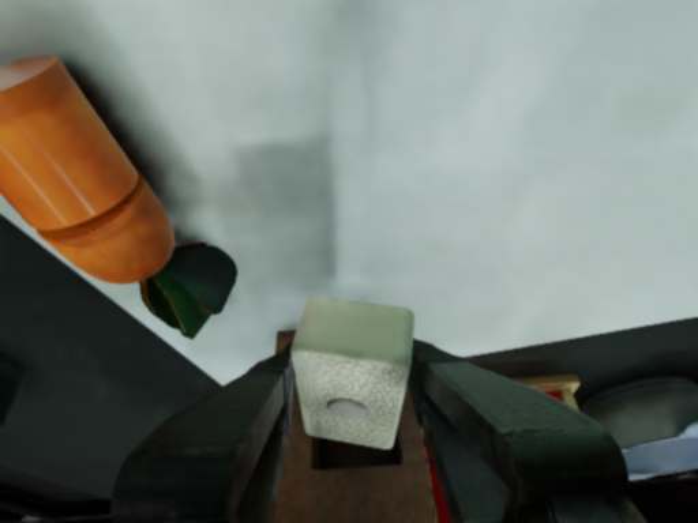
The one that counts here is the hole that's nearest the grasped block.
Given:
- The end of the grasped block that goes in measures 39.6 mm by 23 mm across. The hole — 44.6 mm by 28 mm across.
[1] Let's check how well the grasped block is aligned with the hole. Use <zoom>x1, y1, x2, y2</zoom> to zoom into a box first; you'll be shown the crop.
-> <zoom>240, 303, 460, 523</zoom>
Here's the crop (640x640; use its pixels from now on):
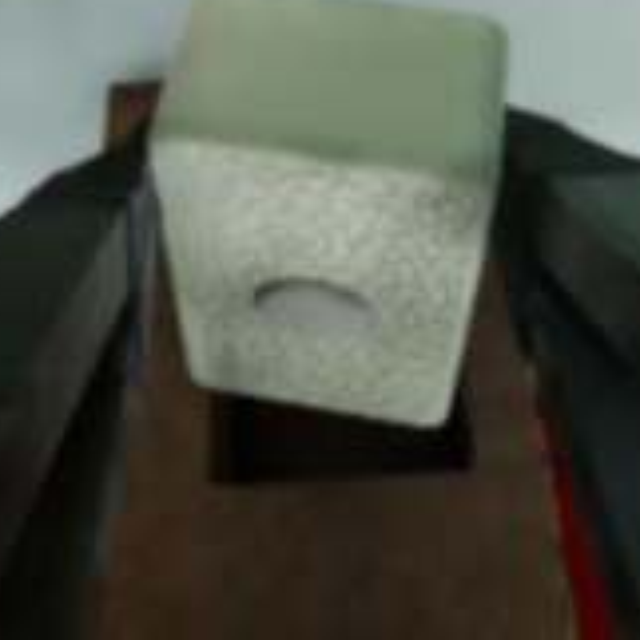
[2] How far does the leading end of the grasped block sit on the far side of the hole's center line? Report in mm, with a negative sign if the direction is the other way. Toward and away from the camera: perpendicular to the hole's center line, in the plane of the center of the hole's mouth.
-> 0.3
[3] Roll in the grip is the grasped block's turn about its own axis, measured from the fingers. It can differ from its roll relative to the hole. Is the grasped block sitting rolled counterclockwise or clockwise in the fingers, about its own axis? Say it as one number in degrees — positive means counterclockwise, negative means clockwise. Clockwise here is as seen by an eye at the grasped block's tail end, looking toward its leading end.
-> -13
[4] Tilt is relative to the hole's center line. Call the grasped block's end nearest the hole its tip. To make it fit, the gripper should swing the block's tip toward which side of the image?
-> Right
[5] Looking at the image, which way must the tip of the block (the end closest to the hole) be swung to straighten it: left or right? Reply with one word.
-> right
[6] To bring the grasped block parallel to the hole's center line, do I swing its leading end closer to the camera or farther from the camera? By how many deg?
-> farther, 2°
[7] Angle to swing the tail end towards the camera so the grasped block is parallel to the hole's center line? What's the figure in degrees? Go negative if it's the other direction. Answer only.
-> 2
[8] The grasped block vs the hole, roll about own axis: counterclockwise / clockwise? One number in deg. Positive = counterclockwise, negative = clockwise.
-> -13
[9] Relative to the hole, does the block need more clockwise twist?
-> No.
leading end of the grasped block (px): (328, 335)
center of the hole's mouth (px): (337, 390)
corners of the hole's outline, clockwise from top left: (210, 319), (457, 301), (477, 469), (207, 486)
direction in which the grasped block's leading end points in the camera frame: [0.02, 0.70, 0.72]
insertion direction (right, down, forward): [0.08, 0.66, 0.75]
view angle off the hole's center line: 18°
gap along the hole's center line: 25.1 mm
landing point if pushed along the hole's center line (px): (338, 388)
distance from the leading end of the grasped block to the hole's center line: 0.4 mm
